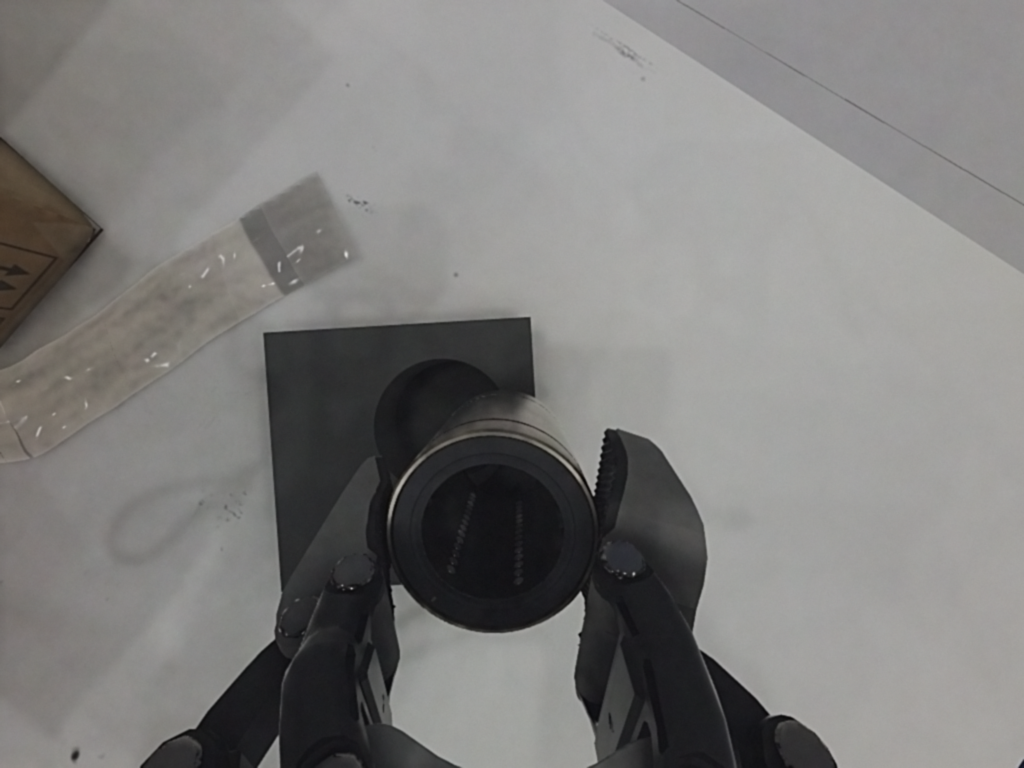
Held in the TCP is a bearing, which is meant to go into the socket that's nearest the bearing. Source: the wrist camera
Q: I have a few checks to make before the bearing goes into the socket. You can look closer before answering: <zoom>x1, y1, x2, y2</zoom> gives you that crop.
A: <zoom>280, 280, 660, 660</zoom>
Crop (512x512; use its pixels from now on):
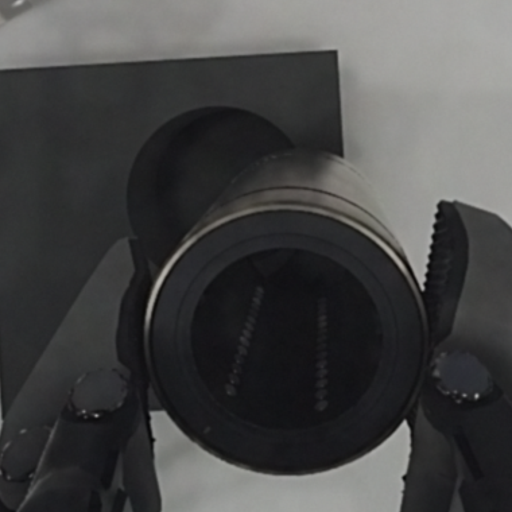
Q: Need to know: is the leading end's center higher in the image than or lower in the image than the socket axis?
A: Lower
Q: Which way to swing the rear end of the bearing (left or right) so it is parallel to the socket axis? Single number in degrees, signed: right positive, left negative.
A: 1
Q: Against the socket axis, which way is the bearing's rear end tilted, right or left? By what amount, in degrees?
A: Left, 1°
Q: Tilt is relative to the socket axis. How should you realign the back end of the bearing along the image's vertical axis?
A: Tilt it up
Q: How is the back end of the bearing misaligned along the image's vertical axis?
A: Tilted down
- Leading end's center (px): (301, 232)
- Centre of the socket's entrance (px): (218, 198)
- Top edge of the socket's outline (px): (218, 105)
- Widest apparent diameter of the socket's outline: 185 px
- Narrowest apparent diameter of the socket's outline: 183 px
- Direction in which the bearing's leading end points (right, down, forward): [0.02, -0.12, 0.99]
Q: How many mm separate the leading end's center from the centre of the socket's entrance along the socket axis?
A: Unclear from nearly end-on: probably 0 to 18 mm. A side view would help.
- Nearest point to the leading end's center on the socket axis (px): (216, 199)
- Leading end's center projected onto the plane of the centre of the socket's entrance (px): (301, 230)
